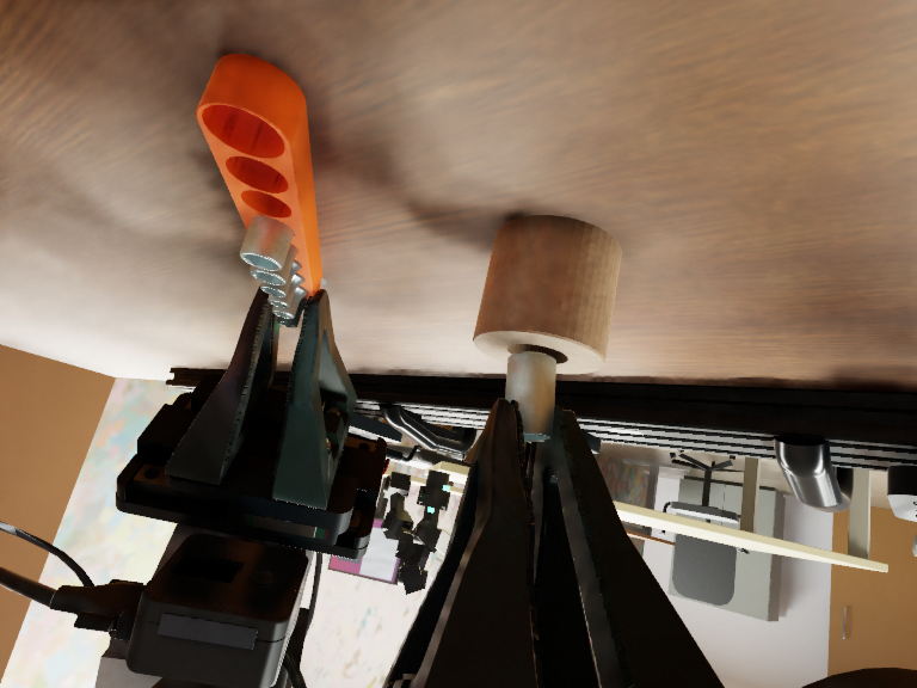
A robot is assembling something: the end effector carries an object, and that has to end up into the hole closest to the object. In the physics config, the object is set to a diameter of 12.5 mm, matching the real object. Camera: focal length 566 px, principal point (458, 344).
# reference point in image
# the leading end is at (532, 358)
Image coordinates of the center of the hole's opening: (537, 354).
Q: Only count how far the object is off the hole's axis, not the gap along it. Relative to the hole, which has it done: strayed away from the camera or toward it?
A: toward

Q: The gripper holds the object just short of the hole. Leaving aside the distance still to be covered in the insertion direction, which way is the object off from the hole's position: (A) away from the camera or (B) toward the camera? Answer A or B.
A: B

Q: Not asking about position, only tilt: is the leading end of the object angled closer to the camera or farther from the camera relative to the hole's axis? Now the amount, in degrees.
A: farther, 2°

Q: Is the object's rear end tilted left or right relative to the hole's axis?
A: right
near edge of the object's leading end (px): (533, 351)
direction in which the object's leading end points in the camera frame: [0.10, -0.94, 0.32]
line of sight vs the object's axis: 72°
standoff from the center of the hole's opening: 2.0 mm
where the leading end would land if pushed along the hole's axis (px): (533, 351)
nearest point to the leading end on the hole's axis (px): (535, 361)
